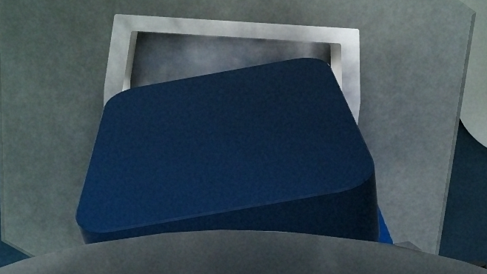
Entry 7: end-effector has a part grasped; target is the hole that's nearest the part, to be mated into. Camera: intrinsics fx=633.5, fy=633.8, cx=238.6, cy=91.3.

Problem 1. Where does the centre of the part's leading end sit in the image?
x=233, y=156
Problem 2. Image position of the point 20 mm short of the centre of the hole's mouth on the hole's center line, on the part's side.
x=232, y=152
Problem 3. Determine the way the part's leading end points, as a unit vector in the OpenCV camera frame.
[-0.06, -0.45, 0.89]
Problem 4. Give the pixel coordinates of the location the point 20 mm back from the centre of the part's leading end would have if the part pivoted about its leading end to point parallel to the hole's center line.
x=234, y=182
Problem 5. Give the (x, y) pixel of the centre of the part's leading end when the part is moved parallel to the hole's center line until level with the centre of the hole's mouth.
x=232, y=144
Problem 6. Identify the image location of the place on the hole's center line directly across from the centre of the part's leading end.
x=231, y=141
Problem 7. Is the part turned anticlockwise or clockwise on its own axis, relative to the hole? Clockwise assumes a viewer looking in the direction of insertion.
Anticlockwise
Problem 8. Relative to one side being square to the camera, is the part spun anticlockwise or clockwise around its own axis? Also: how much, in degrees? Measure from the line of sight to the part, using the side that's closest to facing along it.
5° anticlockwise
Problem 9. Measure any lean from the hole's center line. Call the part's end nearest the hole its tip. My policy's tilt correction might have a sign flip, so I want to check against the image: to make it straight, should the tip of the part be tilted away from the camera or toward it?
The tip should be tilted away from the camera.
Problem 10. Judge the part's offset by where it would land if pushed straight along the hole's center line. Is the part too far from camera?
Yes
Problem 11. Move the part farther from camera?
No
